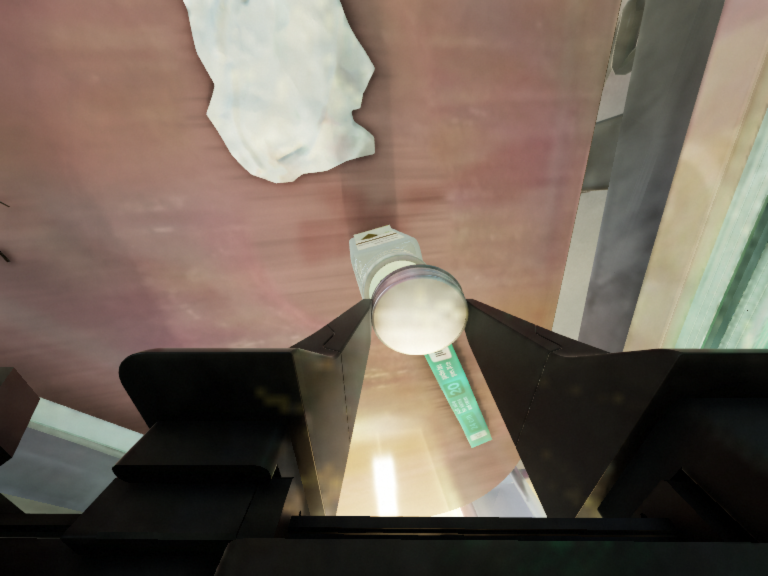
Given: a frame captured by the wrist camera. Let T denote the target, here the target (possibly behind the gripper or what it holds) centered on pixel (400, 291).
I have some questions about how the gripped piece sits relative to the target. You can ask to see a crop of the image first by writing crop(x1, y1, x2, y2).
crop(340, 200, 510, 370)
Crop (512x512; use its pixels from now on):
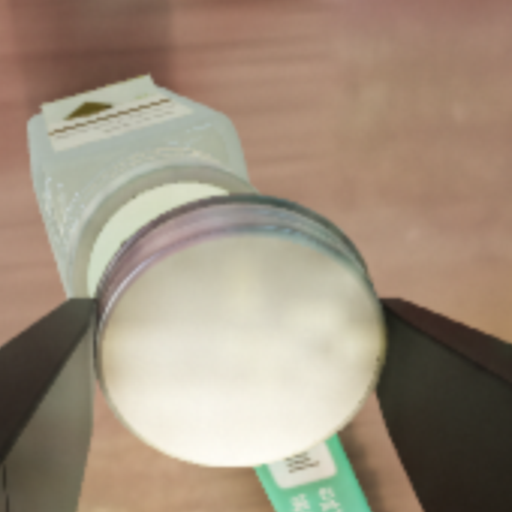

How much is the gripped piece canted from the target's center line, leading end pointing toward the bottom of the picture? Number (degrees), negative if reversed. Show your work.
Leading end at (231, 322)
10 mm back along its center line: (238, 358)
If it were straight, that would be at (251, 350)
The difference has a component of 8.3 px toward the bottom of the picture
At about 6.12 px/mm, that's 8.3 / 6.12 = 1.4 mm
Its tail end leans asin(1.4 / 10) = 8° that way, so its leading end points toward the top of the picture
Answer: -8

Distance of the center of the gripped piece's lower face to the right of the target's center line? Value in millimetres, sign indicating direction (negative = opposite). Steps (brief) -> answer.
Leading end at (231, 322), target at (182, 275)
Gap along the axis ≈ 12.3 mm
Pushed straight on, it lands at (210, 293)
Its miss has a component of 28.9 px to the right
Scale that way ≈ 5.56 px/mm
Offset = 28.9 / 5.56 = 5.2 mm
Answer: 5.2

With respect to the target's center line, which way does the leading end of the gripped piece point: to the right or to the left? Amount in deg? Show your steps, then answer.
Leading end at (231, 322)
10 mm back along its center line: (238, 358)
If it were straight, that would be at (251, 350)
The difference has a component of 11.9 px to the left
At about 6.58 px/mm, that's 11.9 / 6.58 = 1.8 mm
Its tail end leans asin(1.8 / 10) = 10° that way, so its leading end points to the right
Answer: 10° right

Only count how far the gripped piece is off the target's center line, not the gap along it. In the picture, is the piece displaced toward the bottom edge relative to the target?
Yes

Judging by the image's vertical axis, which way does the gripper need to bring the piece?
Up

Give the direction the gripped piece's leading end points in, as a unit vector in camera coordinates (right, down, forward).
[0.02, -0.46, 0.89]
